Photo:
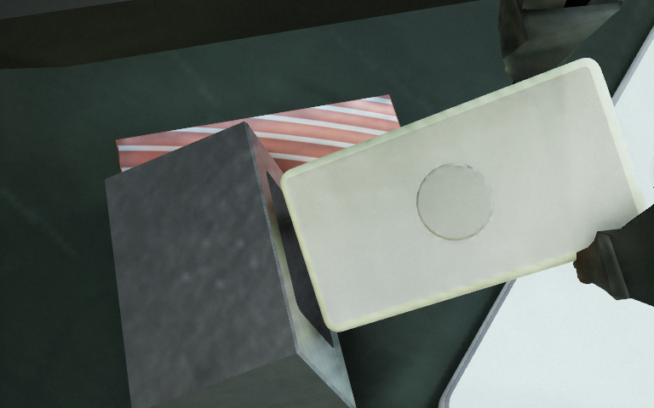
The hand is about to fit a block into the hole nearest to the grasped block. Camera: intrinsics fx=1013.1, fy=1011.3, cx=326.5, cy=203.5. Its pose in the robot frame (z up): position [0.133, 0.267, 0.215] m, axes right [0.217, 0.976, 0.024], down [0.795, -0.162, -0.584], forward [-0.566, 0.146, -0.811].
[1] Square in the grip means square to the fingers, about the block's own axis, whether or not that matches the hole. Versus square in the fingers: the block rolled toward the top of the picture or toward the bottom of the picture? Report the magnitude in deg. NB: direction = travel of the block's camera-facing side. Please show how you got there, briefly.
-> Across its leading end, its midline runs from (292, 176) to (338, 326)
Square in the fingers, that would run from (298, 178) to (332, 327)
So it's rolled about 13° toward the bottom of the picture
Final answer: 13° down
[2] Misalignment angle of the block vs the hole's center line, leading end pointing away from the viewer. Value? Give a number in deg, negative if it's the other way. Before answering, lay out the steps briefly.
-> If it were straight, the block would be seen about 79° from end-on
It's seen about 72° from end-on
Its rear end leans 79 - 72 = 7° toward the viewer, so its leading end points away from the viewer
Final answer: 7
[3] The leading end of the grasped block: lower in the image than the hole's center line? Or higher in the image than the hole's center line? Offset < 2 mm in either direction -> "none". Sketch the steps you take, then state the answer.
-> Leading end at (315, 251), hole at (299, 258)
Gap along the axis ≈ 4.0 mm
Pushed straight in, it lands at (298, 257)
Its miss has a component of 1.2 px toward the top of the picture
Scale that way ≈ 4.42 px/mm
Offset = 1.2 / 4.42 = 0.3 mm
Final answer: none
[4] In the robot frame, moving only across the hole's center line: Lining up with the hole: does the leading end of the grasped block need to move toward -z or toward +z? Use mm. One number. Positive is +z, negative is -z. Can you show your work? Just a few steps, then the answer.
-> Move toward the bottom of the picture ≈ 0.3 mm, along [0.84, 0.20, -0.50]
Move away from the viewer ≈ 0.4 mm, along [-0.54, 0.31, -0.78]
z: 0.3 × -0.5 + 0.4 × -0.78 = -0.5 mm
Final answer: -0.5
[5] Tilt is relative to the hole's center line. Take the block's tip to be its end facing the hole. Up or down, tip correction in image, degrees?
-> Down 3°
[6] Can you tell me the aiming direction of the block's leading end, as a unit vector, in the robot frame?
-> [-0.12, -0.89, -0.44]
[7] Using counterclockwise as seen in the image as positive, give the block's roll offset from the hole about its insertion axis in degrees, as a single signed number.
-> 29
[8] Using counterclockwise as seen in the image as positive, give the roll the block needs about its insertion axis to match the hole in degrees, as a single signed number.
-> -29
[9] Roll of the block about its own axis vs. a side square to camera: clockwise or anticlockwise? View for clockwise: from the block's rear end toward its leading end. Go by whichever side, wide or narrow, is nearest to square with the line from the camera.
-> clockwise
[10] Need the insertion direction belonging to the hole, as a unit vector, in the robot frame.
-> [0.00, -0.93, -0.36]
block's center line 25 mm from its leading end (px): (418, 217)
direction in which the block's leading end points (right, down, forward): [-0.91, 0.31, 0.29]
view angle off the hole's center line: 78°
